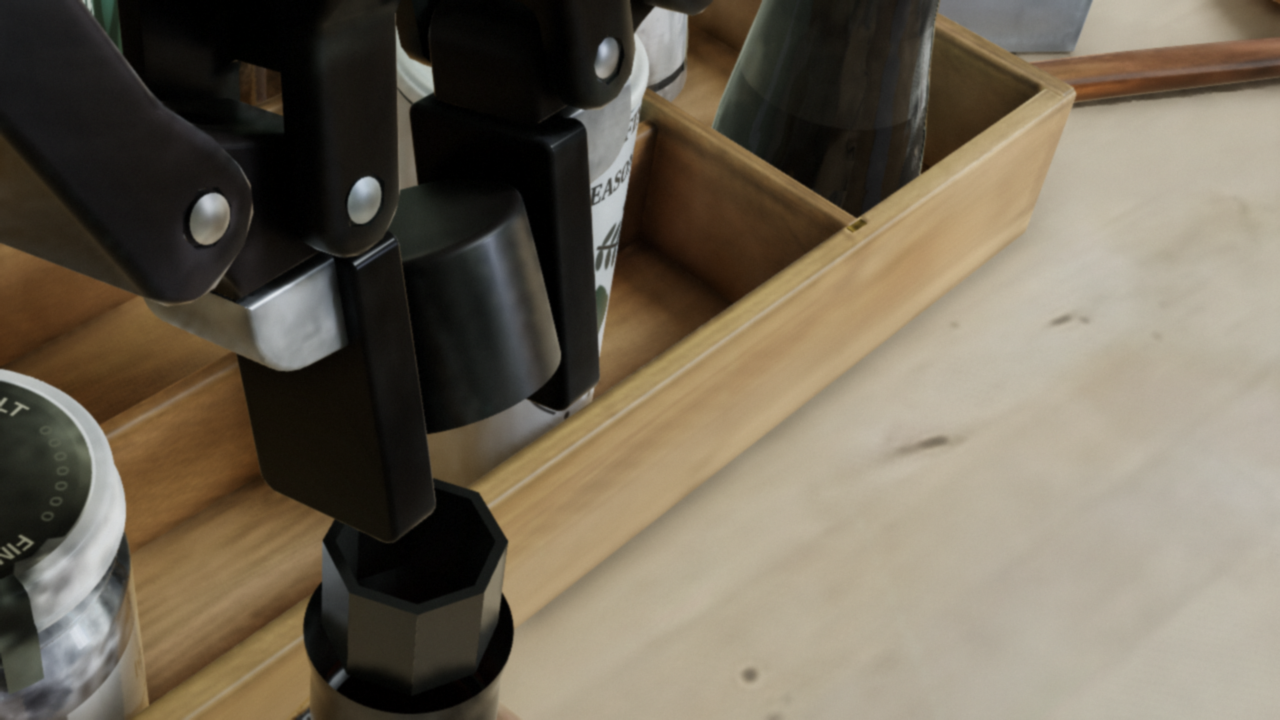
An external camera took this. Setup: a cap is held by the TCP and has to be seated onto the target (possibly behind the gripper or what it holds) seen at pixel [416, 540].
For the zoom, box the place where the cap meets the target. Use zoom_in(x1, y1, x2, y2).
zoom_in(200, 120, 780, 700)
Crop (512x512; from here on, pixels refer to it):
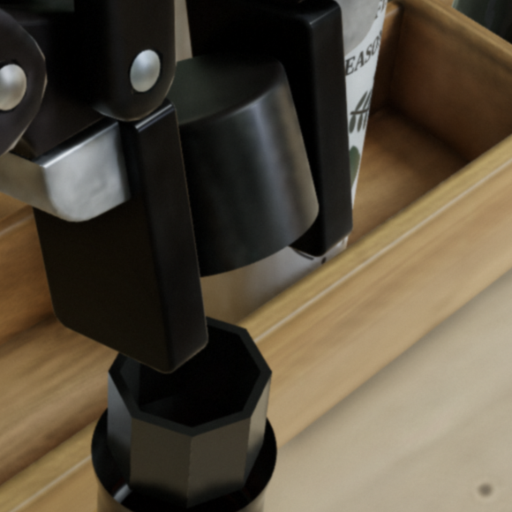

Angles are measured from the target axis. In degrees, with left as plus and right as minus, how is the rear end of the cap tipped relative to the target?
+20°

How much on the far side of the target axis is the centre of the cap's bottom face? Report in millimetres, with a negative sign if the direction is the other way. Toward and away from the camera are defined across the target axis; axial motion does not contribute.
12.4

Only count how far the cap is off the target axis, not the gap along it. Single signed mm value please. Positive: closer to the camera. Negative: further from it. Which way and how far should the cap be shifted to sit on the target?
12.4

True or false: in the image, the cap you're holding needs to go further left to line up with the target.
True

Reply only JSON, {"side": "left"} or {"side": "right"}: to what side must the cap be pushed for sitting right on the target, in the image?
{"side": "left"}

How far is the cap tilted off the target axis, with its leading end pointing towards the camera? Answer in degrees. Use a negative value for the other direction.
20

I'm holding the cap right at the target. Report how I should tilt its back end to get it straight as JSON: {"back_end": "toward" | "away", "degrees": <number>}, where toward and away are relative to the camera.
{"back_end": "toward", "degrees": 20}
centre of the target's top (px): (191, 371)
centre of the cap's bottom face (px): (224, 229)
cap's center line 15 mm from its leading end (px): (192, 127)
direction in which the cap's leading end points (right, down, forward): [0.23, 0.88, 0.42]
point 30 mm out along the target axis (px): (203, 210)

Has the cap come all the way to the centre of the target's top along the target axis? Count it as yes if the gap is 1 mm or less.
no
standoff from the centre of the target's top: 14.7 mm
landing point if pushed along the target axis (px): (217, 304)
